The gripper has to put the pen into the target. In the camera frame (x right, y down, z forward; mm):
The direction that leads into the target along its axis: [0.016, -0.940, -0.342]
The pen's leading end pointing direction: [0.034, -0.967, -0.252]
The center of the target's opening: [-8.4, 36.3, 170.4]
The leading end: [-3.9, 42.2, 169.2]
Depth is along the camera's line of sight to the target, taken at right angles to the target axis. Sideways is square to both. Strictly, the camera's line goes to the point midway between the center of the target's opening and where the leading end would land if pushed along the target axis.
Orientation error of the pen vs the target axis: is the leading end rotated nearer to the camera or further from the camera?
Further

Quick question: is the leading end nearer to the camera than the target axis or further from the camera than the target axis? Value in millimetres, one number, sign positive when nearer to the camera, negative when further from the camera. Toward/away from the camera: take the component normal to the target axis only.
3.3

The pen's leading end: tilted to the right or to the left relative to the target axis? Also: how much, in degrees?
1° right

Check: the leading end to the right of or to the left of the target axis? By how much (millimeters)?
4.4 mm right
